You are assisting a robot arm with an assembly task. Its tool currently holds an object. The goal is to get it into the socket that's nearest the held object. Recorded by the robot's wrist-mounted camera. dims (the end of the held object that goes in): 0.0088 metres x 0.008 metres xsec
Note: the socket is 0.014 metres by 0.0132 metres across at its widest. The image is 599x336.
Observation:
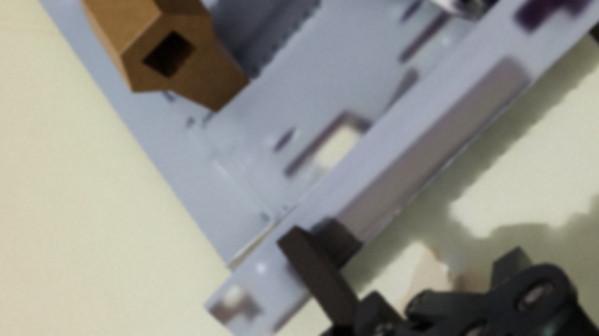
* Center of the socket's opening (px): x=171, y=55
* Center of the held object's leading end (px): x=292, y=236
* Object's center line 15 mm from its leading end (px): x=321, y=277
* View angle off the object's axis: 63°
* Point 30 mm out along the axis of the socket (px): x=223, y=133
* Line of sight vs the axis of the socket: 52°
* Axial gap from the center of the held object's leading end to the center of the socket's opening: 65.7 mm
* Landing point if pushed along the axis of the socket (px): x=176, y=62
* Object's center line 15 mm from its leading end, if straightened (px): x=321, y=279

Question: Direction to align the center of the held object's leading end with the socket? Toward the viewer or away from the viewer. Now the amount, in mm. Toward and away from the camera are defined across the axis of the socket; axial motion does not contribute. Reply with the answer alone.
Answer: Toward, 3.6 mm

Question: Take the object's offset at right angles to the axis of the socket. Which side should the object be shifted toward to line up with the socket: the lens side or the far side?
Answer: the lens side

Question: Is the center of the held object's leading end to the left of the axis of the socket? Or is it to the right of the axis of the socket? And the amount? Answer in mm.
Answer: Right, 0.1 mm

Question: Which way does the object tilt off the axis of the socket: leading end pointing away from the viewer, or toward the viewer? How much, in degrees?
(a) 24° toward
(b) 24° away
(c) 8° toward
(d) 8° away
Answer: d

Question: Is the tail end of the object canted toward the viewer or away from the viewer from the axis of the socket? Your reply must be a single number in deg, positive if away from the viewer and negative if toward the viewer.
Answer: -8
